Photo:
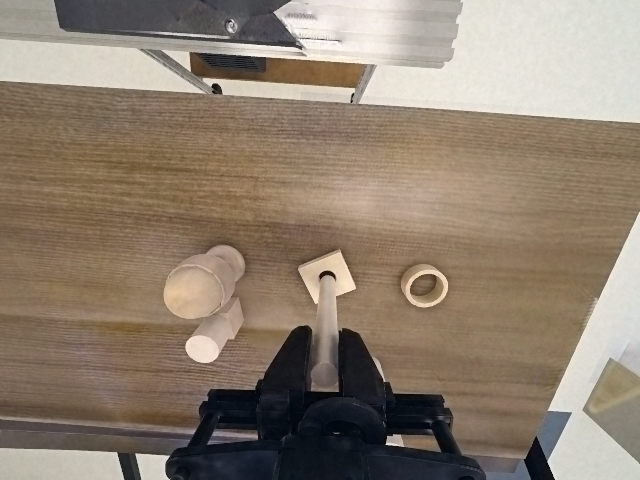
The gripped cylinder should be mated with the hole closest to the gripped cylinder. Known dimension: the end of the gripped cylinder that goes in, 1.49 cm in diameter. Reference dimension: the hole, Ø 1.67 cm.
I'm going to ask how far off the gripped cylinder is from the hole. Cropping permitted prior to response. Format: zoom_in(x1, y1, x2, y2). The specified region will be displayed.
zoom_in(280, 250, 380, 350)
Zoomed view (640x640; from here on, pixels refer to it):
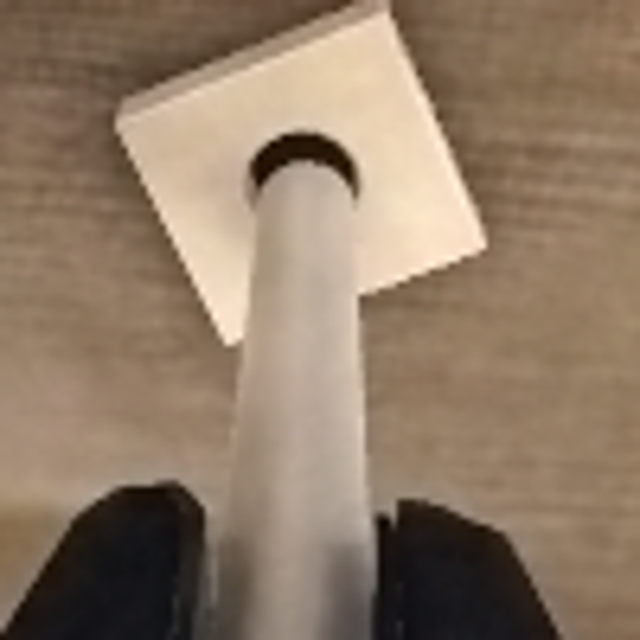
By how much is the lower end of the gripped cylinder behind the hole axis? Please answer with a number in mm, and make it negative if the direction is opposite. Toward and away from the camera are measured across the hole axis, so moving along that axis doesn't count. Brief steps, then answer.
Leading end at (305, 206), hole at (302, 183)
Gap along the axis ≈ 0.8 mm
Pushed straight in, it lands at (305, 204)
Its miss has a component of 20.4 px away from the viewer
Scale that way ≈ 5.83 px/mm
Offset = 20.4 / 5.83 = 3.5 mm
Answer: 3.5
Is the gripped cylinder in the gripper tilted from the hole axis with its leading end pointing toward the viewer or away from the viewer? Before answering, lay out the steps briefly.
If it were straight, the gripped cylinder would be seen about 27° from end-on
It's seen about 22° from end-on
Its rear end leans 27 - 22 = 5° toward the viewer, so its leading end points away from the viewer
Answer: Away
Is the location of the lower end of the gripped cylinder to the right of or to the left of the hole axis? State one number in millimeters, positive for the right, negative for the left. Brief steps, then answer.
Leading end at (305, 206), hole at (302, 183)
Gap along the axis ≈ 0.8 mm
Pushed straight in, it lands at (305, 204)
Its miss has a component of 3.0 px to the right
Scale that way ≈ 6.42 px/mm
Offset = 3.0 / 6.42 = 0.5 mm
Answer: 0.5
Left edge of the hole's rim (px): (246, 184)
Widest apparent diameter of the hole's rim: 110 px
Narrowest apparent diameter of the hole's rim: 100 px
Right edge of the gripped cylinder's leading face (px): (353, 206)
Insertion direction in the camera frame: [0.02, -0.28, 0.96]
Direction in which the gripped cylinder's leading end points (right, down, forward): [0.03, -0.21, 0.98]
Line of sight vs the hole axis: 26 degrees
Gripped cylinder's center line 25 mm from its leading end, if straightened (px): (307, 289)
